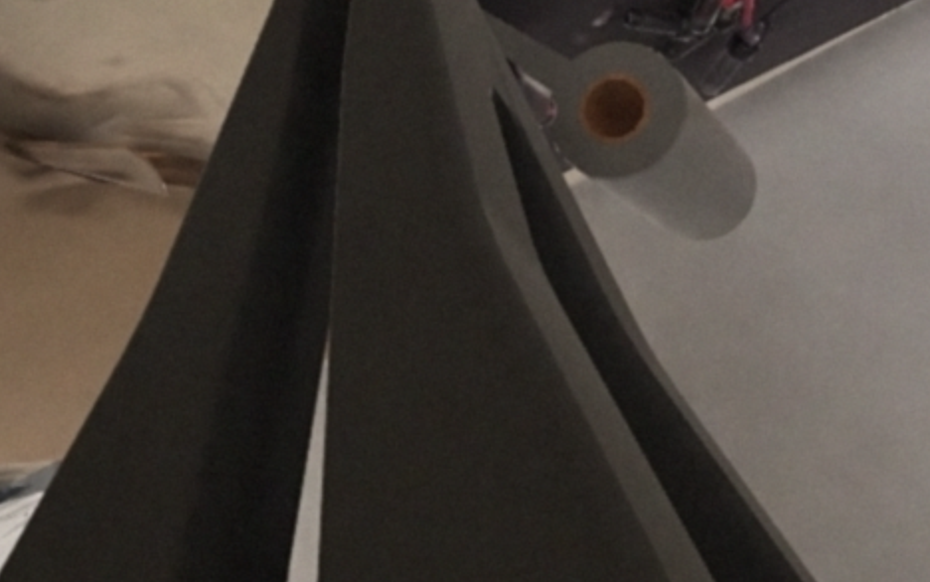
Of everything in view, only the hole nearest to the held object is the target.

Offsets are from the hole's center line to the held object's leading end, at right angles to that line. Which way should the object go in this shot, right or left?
It should go right.

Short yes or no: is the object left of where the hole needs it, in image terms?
Yes

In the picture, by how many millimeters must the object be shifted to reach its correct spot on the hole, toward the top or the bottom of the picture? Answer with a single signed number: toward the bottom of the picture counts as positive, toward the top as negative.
-3.2 mm
